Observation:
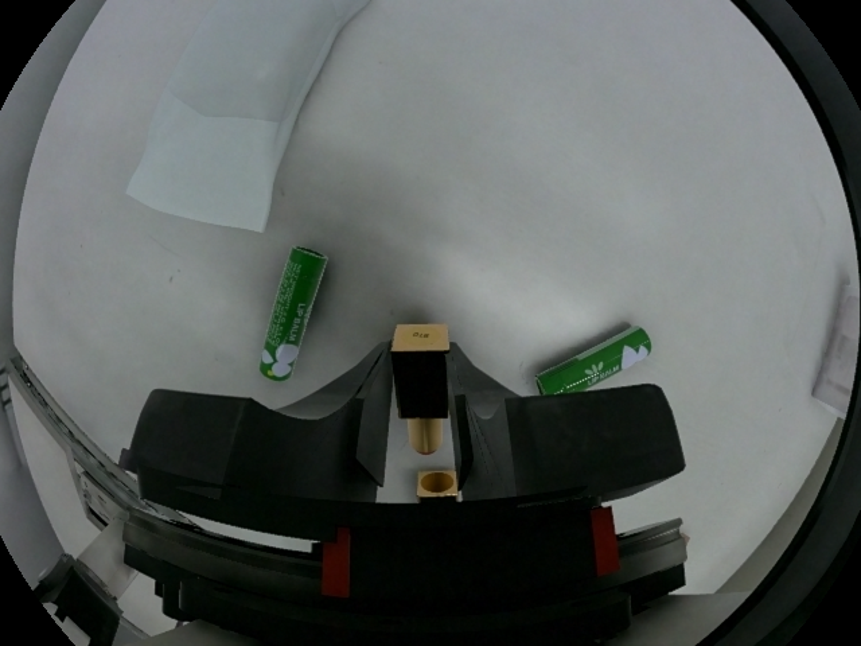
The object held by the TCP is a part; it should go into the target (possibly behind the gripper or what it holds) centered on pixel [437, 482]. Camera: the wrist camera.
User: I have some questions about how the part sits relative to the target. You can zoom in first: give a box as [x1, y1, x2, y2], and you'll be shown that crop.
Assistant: [340, 300, 590, 550]
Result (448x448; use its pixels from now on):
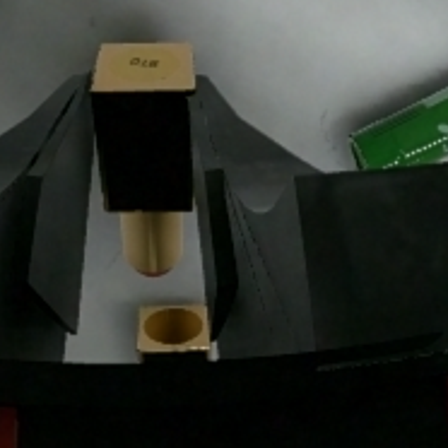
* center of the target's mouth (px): [173, 325]
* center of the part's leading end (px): [153, 263]
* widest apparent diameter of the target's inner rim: 60 px
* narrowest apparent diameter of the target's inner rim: 36 px
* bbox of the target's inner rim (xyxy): [143, 308, 203, 344]
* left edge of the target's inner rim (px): [143, 327]
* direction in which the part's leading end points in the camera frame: [0.03, 0.89, 0.45]
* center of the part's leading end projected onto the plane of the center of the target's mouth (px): [158, 331]
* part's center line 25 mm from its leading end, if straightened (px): [149, 189]

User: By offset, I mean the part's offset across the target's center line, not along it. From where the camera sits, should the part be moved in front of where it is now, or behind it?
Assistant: behind

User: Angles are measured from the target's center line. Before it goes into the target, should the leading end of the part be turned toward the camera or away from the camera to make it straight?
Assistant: toward

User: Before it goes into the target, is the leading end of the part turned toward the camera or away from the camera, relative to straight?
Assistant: away
